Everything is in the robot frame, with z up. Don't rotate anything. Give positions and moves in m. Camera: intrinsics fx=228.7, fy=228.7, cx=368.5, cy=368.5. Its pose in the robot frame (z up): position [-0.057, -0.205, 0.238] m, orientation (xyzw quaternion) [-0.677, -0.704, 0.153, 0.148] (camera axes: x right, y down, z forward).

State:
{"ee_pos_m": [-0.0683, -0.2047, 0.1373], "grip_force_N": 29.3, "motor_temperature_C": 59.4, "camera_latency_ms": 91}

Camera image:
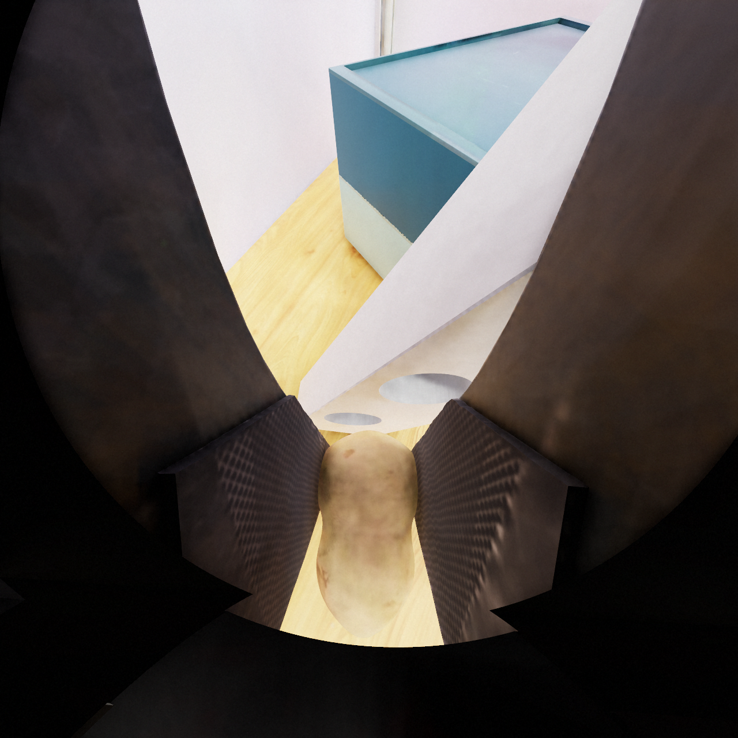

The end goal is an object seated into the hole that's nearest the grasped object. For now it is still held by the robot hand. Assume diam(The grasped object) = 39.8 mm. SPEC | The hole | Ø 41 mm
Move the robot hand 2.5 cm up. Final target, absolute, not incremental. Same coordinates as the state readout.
[-0.0683, -0.2047, 0.1623]
